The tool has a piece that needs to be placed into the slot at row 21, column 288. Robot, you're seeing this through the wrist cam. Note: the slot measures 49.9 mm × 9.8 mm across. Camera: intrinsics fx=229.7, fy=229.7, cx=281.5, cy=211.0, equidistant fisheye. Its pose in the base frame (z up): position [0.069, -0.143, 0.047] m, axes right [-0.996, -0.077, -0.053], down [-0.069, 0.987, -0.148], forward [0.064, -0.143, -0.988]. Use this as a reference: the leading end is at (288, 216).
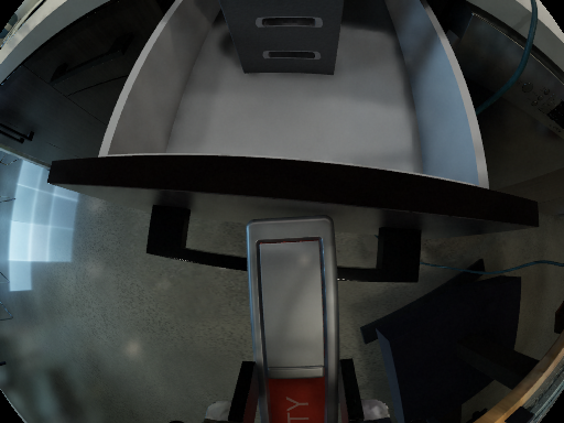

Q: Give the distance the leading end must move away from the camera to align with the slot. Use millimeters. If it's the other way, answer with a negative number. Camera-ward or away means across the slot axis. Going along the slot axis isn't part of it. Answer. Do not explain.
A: +12.3
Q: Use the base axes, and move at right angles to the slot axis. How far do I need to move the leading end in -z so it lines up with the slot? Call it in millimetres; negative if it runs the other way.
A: +10.9
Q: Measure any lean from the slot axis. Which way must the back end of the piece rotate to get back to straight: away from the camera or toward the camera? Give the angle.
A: Away from the camera, 3°
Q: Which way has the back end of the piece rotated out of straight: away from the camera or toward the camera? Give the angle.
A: Toward the camera, 3°
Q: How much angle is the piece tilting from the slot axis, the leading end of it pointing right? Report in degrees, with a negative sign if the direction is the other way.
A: -8
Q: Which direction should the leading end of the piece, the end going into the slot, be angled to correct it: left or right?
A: right
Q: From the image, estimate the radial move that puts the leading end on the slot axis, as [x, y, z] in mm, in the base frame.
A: [14.9, -0.3, -10.9]
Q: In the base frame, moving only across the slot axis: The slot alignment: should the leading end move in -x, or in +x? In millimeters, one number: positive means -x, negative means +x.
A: -14.9
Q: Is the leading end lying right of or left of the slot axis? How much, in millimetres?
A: Right, 13.8 mm
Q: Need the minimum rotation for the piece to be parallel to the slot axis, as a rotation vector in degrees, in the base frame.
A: [-2, 0, -9]
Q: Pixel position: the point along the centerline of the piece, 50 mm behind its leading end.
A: (293, 311)
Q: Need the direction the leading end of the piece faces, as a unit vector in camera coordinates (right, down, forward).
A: [-0.05, -0.98, 0.19]
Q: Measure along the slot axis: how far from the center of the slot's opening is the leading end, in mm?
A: 177.7 mm
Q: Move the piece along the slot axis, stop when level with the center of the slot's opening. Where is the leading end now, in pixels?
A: (305, 13)
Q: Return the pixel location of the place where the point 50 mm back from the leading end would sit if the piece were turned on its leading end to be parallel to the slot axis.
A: (279, 309)
